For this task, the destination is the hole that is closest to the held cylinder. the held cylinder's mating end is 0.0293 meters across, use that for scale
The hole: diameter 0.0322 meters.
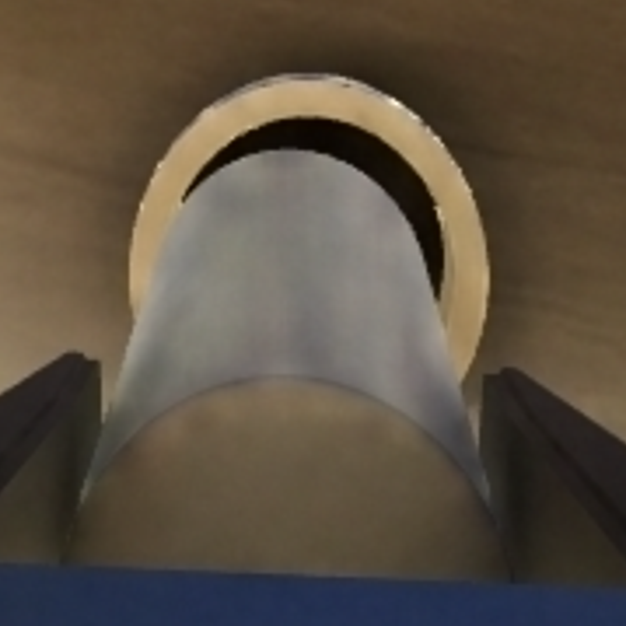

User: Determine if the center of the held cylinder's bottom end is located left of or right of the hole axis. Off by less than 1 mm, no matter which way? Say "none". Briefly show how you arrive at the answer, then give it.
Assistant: Leading end at (290, 296), hole at (308, 272)
Gap along the axis ≈ 14.7 mm
Pushed straight in, it lands at (290, 275)
Its miss has a component of 18.4 px left
Scale that way ≈ 8.87 px/mm
Offset = 18.4 / 8.87 = 2.1 mm
Final answer: left
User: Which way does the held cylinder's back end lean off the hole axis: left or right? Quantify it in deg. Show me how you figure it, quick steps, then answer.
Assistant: Leading end at (290, 296)
50 mm back along its center line: (290, 447)
If it were straight, that would be at (290, 396)
The difference has a component of 0.5 px left
At about 12.29 px/mm, that's 0.5 / 12.29 = 0.0 mm
Its back end leans asin(0.0 / 50) = 0° that way
Final answer: 0 degrees
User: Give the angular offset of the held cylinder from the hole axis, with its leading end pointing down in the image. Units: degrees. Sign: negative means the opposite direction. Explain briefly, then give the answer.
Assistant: Leading end at (290, 296)
50 mm back along its center line: (290, 447)
If it were straight, that would be at (290, 396)
The difference has a component of 51.4 px down in the image
At about 13.87 px/mm, that's 51.4 / 13.87 = 3.7 mm
Its back end leans asin(3.7 / 50) = 4° that way, so its leading end points up in the image
Final answer: -4
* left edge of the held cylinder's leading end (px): (151, 296)
